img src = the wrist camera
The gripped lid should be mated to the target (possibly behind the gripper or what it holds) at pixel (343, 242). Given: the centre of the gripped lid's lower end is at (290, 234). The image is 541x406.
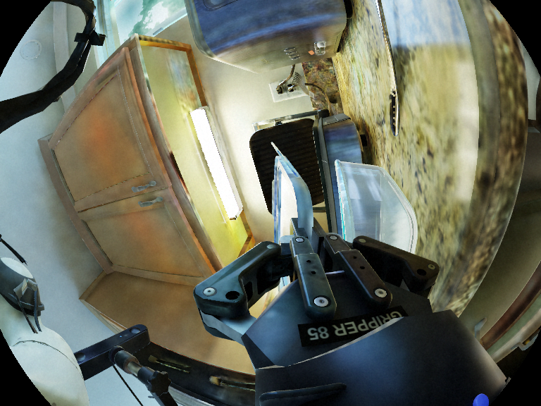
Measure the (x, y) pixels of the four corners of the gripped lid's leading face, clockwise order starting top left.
(282, 152), (317, 198), (297, 333), (280, 247)
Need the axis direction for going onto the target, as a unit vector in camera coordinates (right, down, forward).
[0.94, -0.11, -0.32]
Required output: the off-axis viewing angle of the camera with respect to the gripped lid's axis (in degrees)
81
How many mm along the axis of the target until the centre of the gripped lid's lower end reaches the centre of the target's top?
63.6 mm
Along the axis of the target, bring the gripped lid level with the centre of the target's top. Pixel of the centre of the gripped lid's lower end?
(342, 230)
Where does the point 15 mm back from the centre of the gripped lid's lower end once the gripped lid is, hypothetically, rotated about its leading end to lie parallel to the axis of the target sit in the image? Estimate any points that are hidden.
(278, 235)
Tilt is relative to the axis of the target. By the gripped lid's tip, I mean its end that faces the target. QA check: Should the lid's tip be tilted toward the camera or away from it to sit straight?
The tip should be tilted 23° toward the camera.
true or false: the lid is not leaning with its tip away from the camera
false
